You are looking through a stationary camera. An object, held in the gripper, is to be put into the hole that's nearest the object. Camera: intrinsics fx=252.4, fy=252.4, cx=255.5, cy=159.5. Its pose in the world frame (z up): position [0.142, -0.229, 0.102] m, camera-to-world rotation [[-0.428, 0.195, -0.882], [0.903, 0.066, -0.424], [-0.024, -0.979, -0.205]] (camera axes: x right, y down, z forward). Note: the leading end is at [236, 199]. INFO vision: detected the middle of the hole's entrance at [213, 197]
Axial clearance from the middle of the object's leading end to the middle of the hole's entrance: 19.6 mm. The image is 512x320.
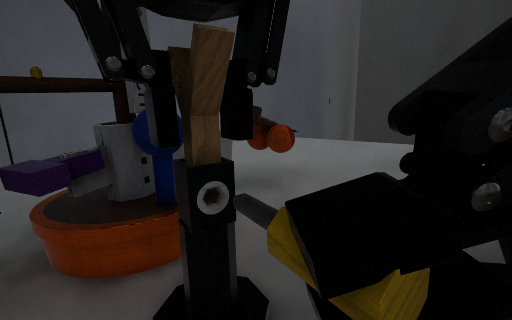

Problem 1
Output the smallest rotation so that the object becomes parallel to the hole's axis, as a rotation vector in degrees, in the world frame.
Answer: [-1, 0, 0]
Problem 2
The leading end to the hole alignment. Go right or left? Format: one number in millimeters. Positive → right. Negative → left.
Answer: -0.4
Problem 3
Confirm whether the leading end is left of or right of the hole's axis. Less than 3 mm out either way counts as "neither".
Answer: neither
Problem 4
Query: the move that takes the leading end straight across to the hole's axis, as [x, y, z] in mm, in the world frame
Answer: [0.5, -0.3, -5.3]
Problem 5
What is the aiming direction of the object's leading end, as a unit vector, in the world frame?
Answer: [-0.54, -0.84, -0.01]
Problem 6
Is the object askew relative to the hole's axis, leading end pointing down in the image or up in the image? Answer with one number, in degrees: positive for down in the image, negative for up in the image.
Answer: 1
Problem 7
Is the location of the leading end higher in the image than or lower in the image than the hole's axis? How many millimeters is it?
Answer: higher, 5.4 mm
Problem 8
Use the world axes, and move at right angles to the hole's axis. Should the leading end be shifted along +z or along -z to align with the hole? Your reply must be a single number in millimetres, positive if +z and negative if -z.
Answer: -5.3
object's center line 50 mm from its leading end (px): [371, 279]
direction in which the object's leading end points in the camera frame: [-0.53, -0.15, 0.84]
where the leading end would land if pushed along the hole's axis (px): [214, 185]
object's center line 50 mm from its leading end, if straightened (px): [370, 283]
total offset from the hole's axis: 5.4 mm
